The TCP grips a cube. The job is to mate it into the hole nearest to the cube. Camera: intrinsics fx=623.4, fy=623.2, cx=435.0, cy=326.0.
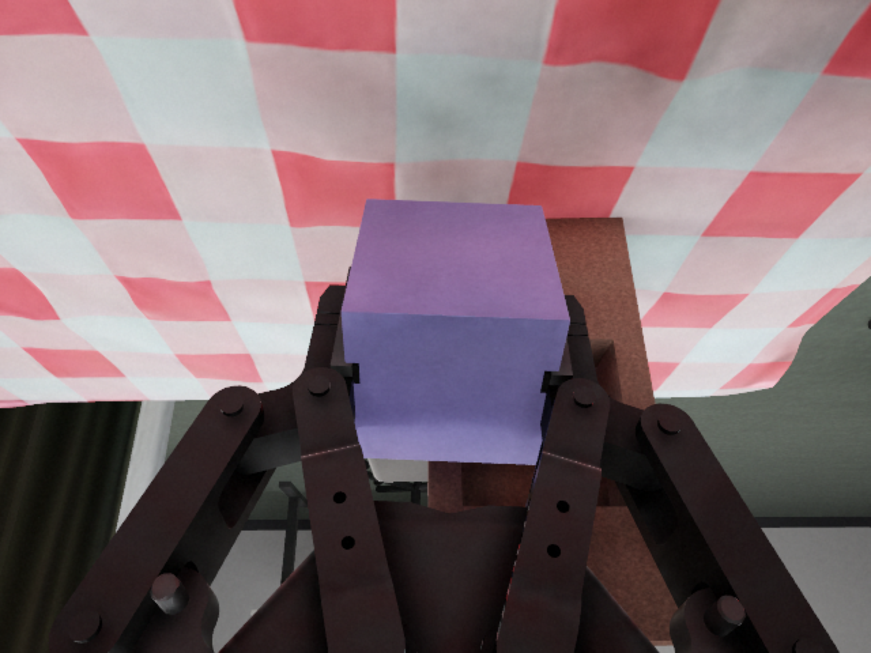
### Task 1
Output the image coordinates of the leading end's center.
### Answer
[445, 393]

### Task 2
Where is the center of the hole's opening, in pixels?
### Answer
[542, 417]

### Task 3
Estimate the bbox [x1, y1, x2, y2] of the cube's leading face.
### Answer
[352, 334, 537, 466]

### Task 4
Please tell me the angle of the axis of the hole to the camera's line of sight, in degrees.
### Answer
21.2 degrees

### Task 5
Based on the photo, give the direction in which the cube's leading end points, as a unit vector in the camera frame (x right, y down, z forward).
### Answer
[-0.04, 0.78, 0.63]

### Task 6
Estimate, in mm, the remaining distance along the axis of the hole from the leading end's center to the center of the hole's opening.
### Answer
15 mm

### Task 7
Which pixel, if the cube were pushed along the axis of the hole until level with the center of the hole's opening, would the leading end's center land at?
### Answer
[444, 409]

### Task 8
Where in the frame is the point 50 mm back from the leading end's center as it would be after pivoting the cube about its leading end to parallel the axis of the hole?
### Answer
[450, 317]

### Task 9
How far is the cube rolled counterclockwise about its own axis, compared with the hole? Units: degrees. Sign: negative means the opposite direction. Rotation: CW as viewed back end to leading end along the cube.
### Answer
-1.9

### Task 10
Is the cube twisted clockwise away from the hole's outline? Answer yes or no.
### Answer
Yes

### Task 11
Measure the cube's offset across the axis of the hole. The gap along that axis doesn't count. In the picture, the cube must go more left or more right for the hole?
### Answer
More right

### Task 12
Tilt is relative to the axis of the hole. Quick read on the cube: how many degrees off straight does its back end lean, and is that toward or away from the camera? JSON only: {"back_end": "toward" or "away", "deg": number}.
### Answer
{"back_end": "away", "deg": 23.4}

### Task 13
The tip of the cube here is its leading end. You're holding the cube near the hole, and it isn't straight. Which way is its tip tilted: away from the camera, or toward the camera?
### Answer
toward

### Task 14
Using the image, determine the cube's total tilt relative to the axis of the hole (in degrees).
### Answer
24.0 degrees
